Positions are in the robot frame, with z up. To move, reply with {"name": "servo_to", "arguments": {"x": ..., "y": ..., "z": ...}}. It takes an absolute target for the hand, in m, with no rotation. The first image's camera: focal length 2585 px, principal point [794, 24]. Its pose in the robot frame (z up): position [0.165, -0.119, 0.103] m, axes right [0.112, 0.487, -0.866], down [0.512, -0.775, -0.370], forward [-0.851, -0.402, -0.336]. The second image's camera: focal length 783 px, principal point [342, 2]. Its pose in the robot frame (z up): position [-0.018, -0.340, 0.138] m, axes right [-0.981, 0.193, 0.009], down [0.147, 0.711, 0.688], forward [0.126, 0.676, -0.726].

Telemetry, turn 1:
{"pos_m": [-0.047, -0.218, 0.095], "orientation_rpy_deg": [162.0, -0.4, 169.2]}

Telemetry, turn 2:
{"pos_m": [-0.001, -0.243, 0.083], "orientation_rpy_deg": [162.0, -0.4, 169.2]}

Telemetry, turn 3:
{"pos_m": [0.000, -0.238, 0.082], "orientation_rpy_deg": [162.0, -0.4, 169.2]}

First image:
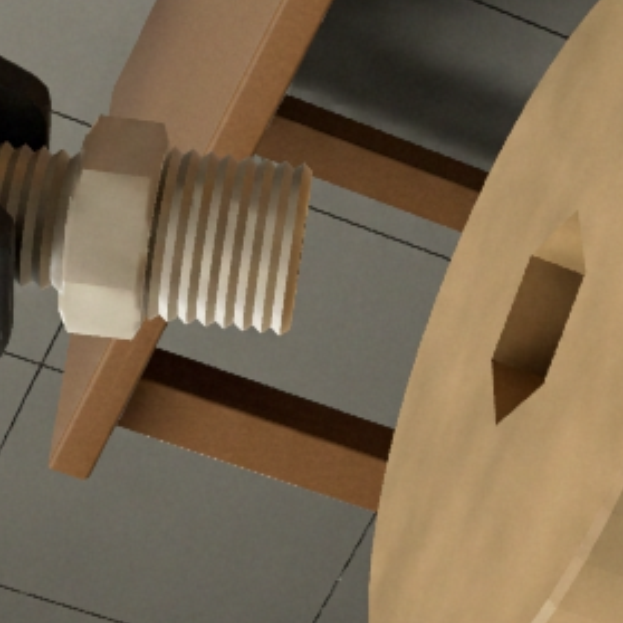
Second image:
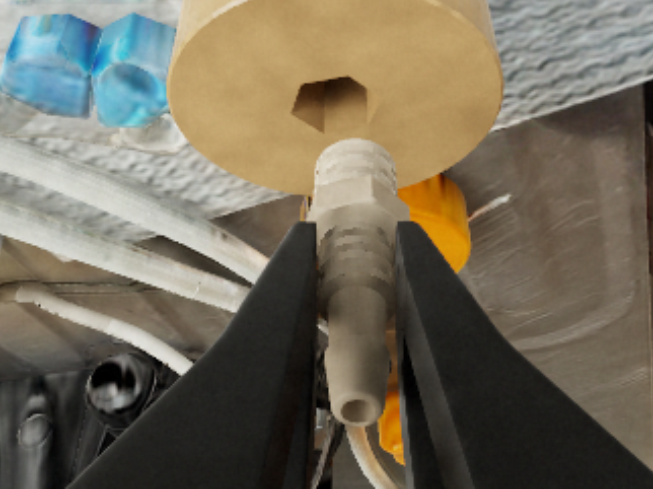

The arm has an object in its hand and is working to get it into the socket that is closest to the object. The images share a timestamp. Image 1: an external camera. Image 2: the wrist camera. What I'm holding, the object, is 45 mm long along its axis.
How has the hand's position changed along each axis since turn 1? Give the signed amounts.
[0.047, -0.020, -0.013]
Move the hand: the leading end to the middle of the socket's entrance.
{"name": "servo_to", "arguments": {"x": 0.004, "y": -0.233, "z": 0.064}}
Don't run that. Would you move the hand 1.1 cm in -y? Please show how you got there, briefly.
Now at [0.000, -0.238, 0.082]
Move by [0.000, -0.011, 0.000]
x: 0.000 + 0.000 = 0.000
y: -0.238 - 0.011 = -0.249
z: 0.082 + 0.000 = 0.082
=> {"name": "servo_to", "arguments": {"x": 0.000, "y": -0.249, "z": 0.082}}
